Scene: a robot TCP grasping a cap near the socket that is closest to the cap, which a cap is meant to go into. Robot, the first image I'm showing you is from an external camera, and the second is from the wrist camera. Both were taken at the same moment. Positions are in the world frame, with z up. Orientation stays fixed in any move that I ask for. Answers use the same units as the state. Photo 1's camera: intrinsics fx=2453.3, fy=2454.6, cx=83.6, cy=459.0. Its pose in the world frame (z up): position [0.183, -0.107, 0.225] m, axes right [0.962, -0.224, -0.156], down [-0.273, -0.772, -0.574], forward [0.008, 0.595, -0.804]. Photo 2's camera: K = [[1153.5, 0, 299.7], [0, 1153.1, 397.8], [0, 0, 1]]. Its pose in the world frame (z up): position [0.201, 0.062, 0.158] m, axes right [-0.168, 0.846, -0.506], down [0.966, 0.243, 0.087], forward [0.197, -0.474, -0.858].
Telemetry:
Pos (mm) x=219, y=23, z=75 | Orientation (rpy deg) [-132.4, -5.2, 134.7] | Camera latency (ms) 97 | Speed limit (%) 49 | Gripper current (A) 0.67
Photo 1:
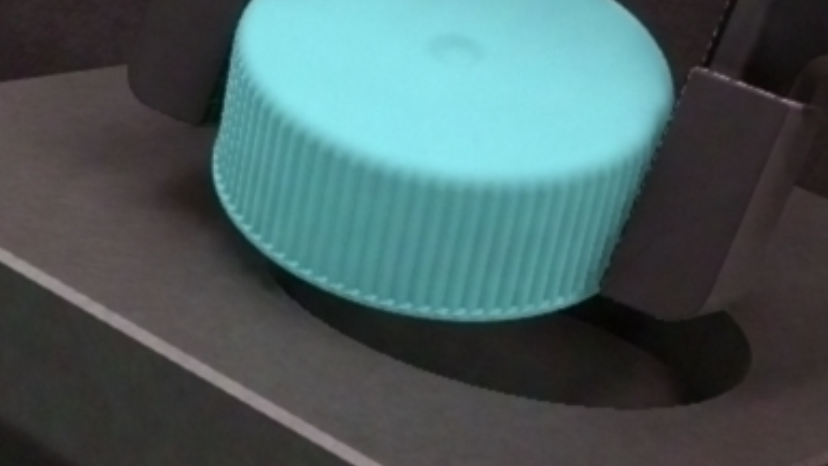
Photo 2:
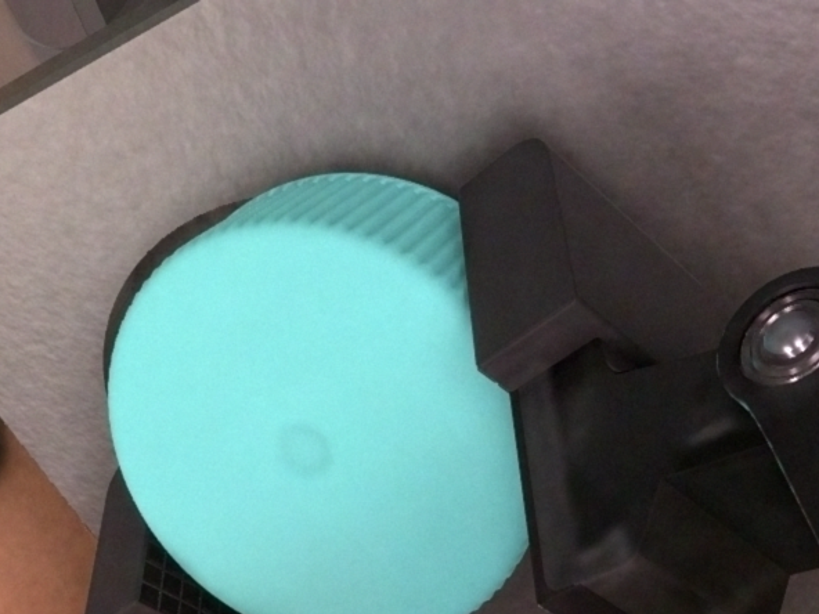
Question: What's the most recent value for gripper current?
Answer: 0.67 A
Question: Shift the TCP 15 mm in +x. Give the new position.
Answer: x=234, y=23, z=75
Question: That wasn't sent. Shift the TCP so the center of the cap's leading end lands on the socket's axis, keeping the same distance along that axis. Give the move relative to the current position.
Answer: x=6, y=-5, z=-1
